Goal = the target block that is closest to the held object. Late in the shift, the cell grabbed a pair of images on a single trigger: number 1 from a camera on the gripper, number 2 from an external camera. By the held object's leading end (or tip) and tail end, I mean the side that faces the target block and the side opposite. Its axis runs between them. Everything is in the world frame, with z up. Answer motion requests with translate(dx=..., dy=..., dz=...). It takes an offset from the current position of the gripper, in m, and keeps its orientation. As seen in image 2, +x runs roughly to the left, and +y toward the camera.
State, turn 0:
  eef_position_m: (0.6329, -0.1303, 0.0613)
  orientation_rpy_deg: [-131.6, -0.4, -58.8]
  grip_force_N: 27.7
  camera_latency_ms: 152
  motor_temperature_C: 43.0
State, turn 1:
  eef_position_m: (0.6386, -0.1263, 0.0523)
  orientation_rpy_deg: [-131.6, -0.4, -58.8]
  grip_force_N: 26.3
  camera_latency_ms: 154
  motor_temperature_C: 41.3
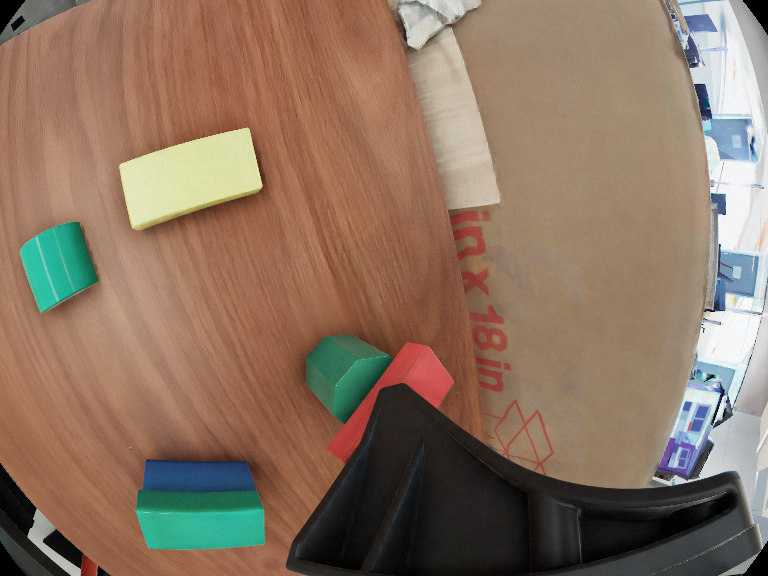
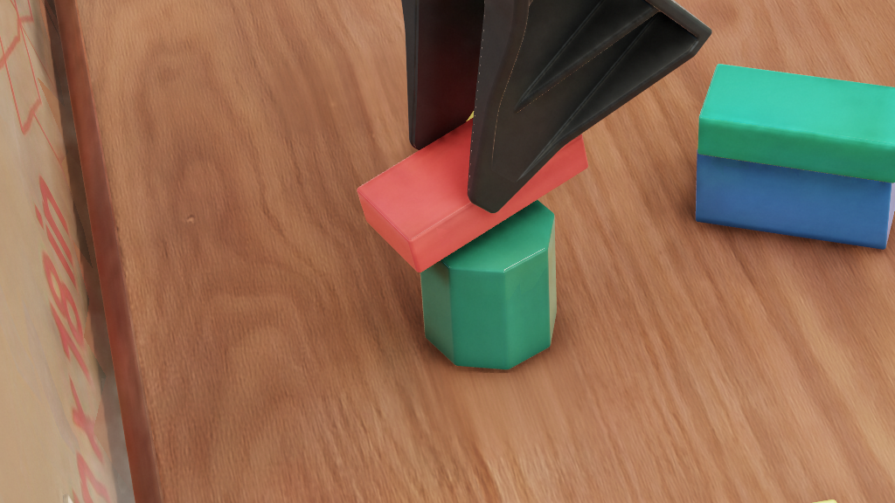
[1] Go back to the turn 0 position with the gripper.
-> translate(dx=-0.0057, dy=-0.0040, dz=0.0090)

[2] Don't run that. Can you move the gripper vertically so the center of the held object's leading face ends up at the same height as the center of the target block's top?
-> translate(dx=0.0000, dy=0.0000, dz=-0.0069)
